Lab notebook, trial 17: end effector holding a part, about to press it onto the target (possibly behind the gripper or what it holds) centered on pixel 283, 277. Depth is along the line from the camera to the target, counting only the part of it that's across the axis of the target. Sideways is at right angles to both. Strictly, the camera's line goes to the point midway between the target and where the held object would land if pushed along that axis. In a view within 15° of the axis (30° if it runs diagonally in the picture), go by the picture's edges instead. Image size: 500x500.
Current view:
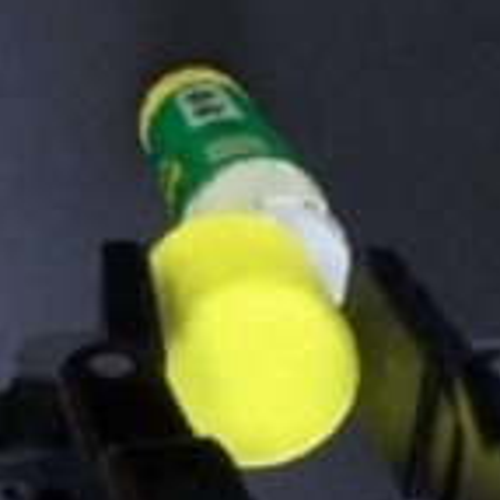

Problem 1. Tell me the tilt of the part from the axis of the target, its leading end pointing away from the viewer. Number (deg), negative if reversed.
0
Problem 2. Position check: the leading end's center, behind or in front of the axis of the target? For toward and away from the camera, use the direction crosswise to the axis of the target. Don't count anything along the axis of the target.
in front
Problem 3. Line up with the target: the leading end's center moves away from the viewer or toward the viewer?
away
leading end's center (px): (226, 296)
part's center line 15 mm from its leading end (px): (241, 336)
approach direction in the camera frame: [-0.04, -0.33, 0.94]
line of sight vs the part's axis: 26°
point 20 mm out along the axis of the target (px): (311, 326)
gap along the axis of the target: 1.0 cm
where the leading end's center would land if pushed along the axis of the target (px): (216, 273)
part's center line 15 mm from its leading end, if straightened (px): (243, 335)
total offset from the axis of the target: 1.2 cm
